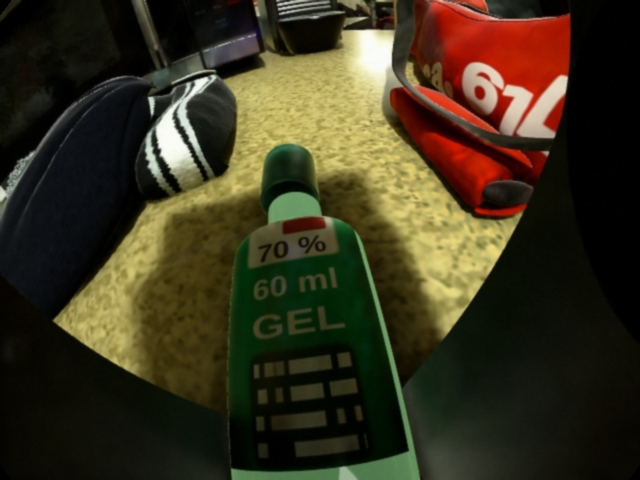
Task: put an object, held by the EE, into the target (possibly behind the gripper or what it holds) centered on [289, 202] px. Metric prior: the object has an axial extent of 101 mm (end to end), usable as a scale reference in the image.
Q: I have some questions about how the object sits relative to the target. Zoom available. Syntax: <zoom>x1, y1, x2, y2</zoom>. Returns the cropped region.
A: <zoom>140, 100, 410, 370</zoom>
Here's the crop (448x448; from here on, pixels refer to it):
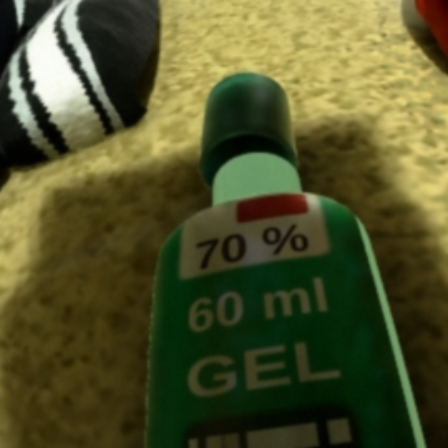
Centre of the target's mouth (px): [248, 169]
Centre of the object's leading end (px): [256, 187]
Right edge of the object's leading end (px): [299, 185]
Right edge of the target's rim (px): [292, 168]
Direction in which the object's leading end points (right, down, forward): [-0.12, -0.73, 0.67]
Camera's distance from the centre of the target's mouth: 10.0 cm
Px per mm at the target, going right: 4.5
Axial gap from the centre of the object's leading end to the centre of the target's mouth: 4.8 mm
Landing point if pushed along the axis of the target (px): [256, 172]

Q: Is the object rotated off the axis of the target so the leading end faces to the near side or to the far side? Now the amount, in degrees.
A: 3 deg to the far side

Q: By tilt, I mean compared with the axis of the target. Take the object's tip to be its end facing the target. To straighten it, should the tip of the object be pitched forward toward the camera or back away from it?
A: The tip should be pitched forward toward the camera.

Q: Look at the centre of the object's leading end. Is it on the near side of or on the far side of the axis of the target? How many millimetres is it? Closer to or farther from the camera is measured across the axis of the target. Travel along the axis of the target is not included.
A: 1.0 mm to the far side

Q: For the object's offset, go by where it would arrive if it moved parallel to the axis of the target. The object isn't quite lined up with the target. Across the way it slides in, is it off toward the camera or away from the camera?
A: away

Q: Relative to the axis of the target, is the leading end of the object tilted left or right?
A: Left

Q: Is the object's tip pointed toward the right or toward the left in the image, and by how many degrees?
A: Toward the left, 2°
